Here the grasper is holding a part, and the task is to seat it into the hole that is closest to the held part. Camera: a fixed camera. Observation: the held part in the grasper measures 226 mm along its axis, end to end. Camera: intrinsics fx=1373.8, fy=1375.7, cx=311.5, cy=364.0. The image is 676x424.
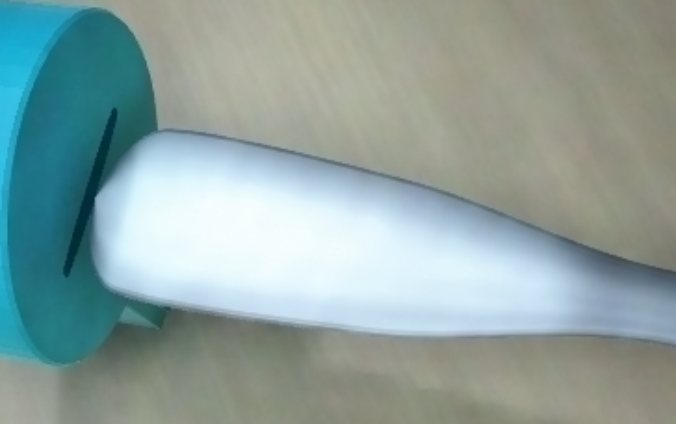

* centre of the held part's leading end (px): (97,199)
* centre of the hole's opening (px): (91,191)
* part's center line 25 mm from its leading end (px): (291,241)
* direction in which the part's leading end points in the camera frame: [-0.95, -0.23, 0.23]
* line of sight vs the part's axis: 67°
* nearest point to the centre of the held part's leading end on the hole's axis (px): (113,194)
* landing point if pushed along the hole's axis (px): (75,196)
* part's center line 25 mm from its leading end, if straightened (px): (294,227)

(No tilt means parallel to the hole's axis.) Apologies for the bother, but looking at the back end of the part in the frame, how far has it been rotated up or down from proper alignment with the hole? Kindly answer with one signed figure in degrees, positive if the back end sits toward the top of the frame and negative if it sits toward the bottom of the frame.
-4°

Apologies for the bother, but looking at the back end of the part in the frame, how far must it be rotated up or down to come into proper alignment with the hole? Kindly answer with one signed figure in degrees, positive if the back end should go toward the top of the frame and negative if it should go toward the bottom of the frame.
+4°

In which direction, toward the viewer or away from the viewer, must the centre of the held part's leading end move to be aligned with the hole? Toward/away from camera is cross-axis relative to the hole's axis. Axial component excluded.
away

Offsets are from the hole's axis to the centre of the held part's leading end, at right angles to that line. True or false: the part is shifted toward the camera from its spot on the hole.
True

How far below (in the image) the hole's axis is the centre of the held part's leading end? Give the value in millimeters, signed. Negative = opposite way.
0.9

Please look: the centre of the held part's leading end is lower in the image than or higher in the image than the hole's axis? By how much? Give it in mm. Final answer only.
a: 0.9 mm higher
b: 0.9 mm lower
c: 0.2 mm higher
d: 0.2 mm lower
b
